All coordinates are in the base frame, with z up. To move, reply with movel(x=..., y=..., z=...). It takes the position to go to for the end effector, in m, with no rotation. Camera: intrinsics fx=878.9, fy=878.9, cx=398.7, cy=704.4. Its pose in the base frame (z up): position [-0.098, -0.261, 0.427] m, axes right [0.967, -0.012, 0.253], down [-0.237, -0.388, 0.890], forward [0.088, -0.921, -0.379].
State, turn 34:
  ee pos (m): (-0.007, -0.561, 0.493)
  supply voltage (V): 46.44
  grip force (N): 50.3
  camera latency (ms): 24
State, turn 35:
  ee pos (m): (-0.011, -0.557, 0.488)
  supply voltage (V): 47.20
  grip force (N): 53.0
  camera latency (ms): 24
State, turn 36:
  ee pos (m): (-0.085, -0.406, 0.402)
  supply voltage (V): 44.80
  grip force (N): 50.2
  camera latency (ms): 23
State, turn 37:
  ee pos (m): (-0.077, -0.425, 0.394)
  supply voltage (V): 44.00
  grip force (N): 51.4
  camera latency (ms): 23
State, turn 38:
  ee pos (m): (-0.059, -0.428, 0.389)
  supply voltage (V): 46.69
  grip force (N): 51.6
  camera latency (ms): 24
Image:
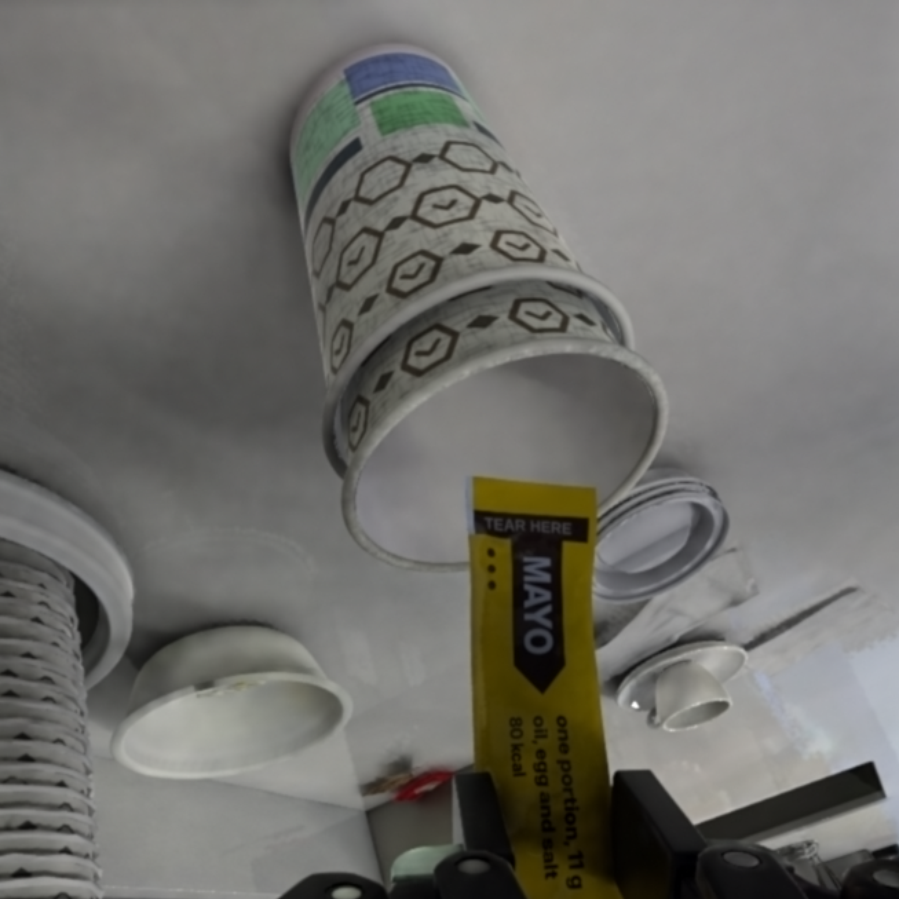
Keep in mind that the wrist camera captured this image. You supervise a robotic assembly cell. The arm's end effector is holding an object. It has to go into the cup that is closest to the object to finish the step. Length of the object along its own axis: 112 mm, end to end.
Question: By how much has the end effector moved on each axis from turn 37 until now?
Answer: (0.018, -0.003, -0.005)

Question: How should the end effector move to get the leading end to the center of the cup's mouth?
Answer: movel(x=-0.054, y=-0.461, z=0.363)

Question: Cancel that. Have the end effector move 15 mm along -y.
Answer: movel(x=-0.059, y=-0.443, z=0.389)
